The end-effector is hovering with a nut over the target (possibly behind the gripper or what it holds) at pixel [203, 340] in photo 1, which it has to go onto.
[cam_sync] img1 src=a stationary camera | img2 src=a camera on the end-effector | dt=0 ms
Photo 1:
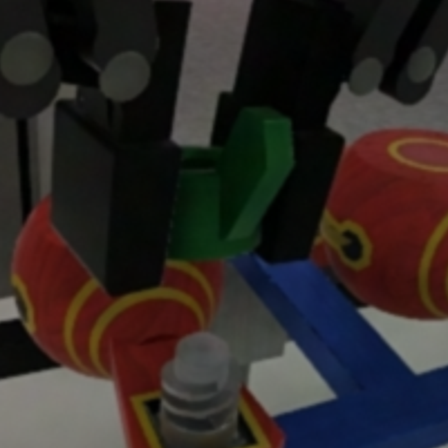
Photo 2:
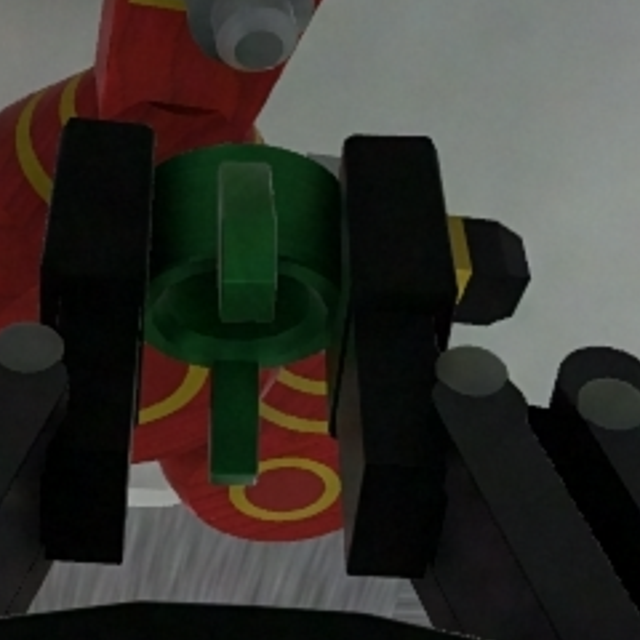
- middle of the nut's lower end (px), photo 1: (190, 240)
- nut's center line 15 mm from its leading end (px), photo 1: (192, 126)
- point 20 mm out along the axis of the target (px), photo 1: (213, 201)
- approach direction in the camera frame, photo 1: [-0.09, 0.78, 0.62]
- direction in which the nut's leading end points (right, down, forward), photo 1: [-0.04, 0.88, 0.47]
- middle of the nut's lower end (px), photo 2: (239, 203)
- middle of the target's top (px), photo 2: (257, 52)
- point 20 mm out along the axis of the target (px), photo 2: (281, 220)
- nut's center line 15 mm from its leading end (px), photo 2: (239, 359)
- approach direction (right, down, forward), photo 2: [-0.06, -0.71, 0.71]
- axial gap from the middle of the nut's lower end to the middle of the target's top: 10.7 mm
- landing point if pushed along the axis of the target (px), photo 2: (228, 116)
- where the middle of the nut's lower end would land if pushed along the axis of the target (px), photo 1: (186, 308)
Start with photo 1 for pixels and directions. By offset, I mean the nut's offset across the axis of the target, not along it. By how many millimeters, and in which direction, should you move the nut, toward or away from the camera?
7.1 mm toward the camera
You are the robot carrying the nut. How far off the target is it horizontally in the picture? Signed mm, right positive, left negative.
-2.4 mm
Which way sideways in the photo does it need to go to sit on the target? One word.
right
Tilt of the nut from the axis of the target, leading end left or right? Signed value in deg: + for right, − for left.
3
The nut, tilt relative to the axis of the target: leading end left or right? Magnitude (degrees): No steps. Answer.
right, 3°
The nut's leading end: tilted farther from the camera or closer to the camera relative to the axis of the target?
closer
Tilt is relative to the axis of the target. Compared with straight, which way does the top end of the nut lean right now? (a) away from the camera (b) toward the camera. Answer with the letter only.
a
